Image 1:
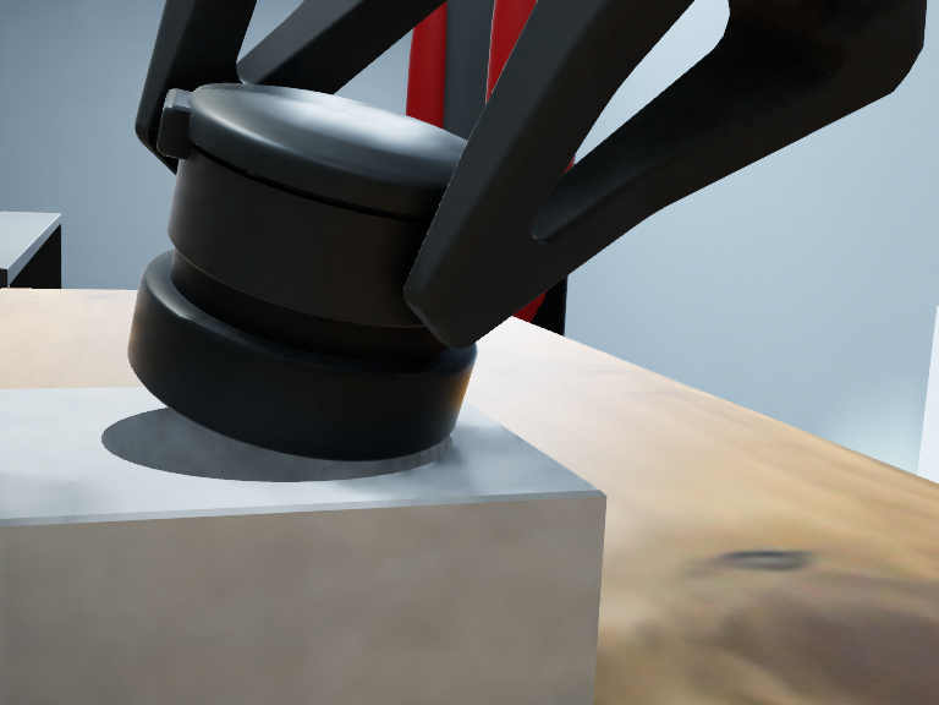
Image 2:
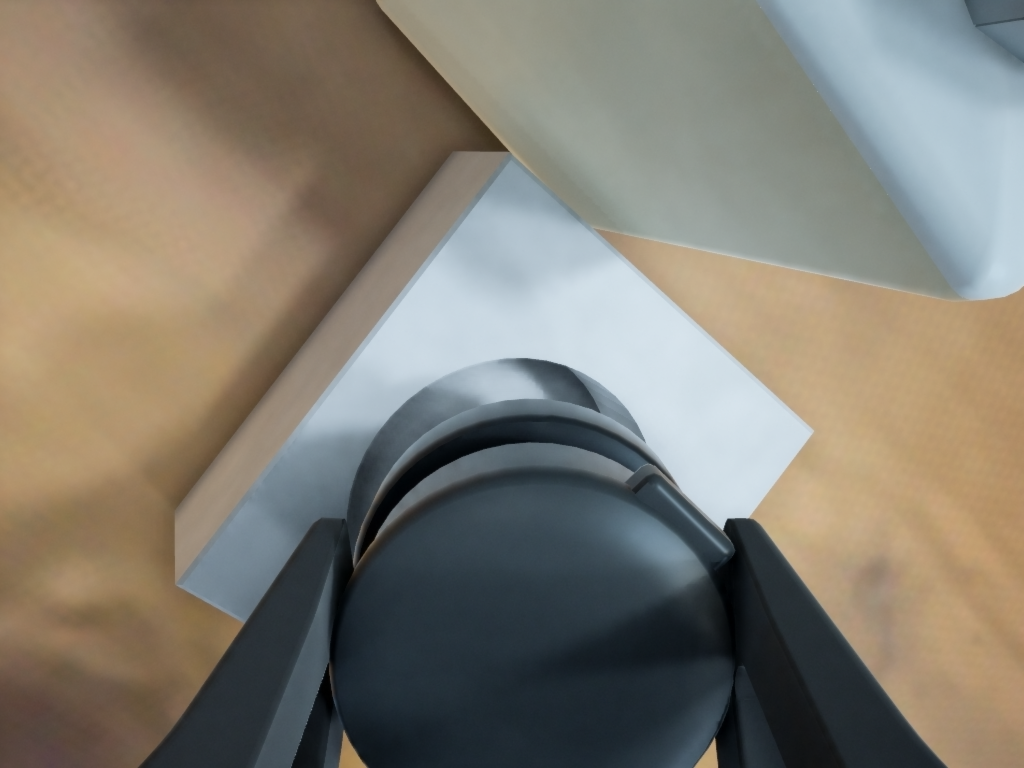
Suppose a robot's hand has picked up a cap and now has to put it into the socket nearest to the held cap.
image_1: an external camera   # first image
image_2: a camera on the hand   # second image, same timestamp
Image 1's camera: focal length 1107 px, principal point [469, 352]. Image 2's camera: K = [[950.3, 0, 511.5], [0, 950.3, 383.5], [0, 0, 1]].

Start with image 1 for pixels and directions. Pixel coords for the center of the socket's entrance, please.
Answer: [280, 434]
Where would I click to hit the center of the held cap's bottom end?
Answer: [295, 382]
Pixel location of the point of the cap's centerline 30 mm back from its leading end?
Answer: [345, 167]
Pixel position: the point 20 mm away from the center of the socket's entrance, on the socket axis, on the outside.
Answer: [283, 283]
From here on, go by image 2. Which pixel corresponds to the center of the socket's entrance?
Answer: [508, 512]
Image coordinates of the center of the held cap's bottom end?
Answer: [528, 552]
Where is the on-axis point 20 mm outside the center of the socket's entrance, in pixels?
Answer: [561, 569]
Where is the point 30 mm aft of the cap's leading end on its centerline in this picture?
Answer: [545, 655]
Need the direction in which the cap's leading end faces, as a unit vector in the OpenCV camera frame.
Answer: [-0.05, -0.19, 0.98]
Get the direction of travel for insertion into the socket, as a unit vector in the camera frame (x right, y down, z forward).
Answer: [-0.33, -0.23, 0.92]
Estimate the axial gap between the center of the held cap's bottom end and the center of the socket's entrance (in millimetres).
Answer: 6 mm
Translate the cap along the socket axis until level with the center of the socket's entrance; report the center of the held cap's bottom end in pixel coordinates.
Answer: [512, 534]
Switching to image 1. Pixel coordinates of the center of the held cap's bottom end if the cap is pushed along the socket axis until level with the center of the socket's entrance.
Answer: [294, 429]
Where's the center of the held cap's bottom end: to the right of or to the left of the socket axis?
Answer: right
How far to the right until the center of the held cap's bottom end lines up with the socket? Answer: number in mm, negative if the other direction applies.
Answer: -2
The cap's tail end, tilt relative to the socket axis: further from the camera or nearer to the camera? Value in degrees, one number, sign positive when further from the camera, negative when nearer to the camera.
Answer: -13
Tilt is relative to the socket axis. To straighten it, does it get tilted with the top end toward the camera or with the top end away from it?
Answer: Top away
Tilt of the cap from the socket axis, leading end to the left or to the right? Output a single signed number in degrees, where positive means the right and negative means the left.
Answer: -11
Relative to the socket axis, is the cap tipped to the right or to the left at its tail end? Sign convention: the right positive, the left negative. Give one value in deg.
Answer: 11
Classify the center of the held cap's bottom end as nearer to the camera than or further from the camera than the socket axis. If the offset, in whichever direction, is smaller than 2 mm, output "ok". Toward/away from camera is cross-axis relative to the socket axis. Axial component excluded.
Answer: further
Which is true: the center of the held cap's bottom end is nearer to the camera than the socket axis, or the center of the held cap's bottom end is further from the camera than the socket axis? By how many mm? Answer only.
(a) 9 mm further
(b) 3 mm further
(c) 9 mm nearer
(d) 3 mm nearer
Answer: b
